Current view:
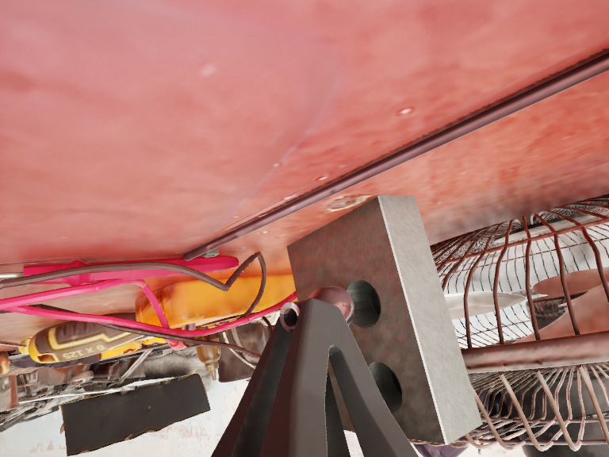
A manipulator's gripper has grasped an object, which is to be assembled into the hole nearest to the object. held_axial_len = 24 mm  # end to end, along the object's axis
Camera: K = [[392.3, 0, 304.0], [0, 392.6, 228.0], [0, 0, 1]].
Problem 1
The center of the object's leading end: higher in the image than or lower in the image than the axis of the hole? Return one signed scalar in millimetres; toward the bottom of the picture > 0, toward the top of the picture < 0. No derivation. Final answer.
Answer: -1
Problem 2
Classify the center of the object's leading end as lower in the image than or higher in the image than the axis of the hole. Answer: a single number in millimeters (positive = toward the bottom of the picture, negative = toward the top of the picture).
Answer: -1
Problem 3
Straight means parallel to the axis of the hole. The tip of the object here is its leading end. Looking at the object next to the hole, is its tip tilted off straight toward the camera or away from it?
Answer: Its tip is tilted off away from the camera.
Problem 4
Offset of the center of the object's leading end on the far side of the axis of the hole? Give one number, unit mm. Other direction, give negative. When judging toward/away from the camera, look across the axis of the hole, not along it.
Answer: 2
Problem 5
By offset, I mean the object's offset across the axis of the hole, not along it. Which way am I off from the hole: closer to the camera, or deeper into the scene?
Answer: Deeper into the scene.
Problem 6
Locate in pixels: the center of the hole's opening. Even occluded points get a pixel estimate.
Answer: (361, 304)
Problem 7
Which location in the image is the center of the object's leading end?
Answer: (339, 307)
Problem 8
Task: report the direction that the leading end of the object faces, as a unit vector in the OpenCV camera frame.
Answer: [0.69, 0.01, 0.72]
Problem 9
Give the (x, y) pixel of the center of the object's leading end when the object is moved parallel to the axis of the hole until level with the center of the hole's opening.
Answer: (358, 303)
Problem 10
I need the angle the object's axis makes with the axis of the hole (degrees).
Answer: 11
